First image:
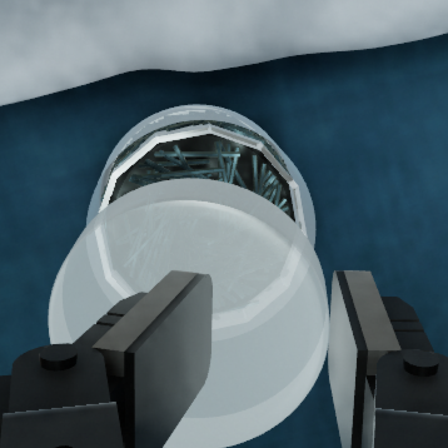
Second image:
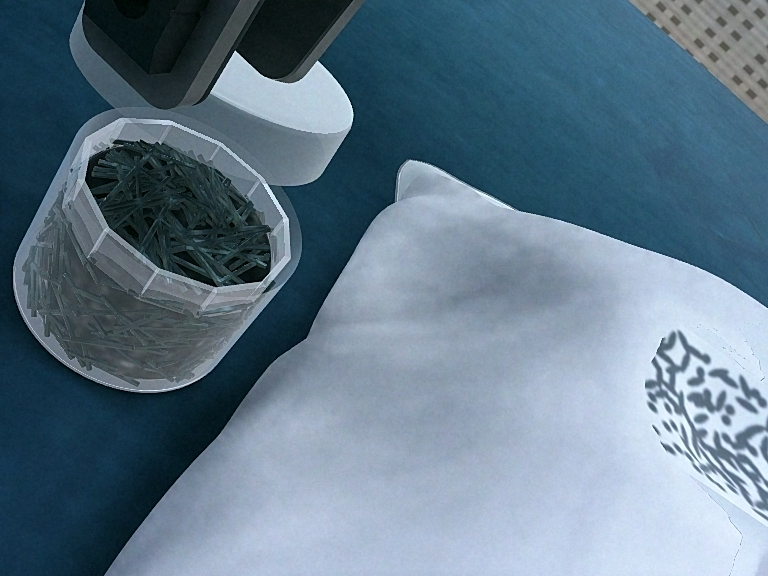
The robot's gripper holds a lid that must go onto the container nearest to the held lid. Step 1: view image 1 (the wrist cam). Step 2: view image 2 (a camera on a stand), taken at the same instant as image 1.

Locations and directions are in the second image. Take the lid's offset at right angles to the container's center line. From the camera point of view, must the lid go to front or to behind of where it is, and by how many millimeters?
To front, 6 mm
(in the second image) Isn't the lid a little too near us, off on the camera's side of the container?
No
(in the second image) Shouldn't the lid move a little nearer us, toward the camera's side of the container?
Yes
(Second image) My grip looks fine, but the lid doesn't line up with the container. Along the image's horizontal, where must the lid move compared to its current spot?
To the right of it.
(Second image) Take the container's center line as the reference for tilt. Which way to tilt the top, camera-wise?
Toward the camera.
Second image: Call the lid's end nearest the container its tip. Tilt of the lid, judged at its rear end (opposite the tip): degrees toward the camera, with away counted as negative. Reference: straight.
-10°
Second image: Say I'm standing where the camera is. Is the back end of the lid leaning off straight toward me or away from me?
Away
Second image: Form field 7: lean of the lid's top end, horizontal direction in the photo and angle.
Left, 4°
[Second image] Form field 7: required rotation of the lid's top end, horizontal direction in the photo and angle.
Right, 4°
